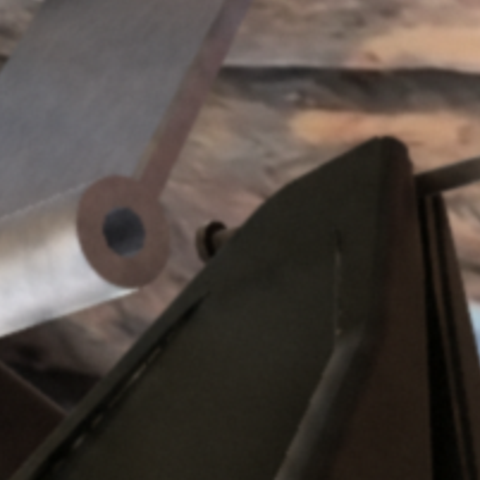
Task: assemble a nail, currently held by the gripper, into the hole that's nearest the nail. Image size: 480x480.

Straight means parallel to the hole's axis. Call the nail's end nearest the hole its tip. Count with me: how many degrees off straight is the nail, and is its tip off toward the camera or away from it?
10 degrees, toward the camera.

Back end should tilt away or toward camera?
toward

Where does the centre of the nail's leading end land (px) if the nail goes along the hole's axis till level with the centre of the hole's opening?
(96,286)

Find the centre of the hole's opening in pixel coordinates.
(124,231)

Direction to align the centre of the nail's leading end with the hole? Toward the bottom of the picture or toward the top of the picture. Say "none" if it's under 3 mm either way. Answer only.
up

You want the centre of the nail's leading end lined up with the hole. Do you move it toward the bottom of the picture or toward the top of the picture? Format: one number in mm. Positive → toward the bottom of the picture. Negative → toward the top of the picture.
-4

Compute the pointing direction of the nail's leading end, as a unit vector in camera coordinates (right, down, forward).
[-0.80, 0.26, 0.53]

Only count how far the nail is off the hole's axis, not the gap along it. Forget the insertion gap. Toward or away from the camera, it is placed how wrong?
Too much toward the camera

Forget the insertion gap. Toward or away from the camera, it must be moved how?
Away from the camera

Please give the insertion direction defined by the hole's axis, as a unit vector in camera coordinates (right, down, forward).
[-0.68, 0.28, 0.68]

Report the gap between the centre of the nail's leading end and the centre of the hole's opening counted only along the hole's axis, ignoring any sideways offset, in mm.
16

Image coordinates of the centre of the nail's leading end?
(210,246)

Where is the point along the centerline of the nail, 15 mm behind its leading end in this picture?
(353,205)
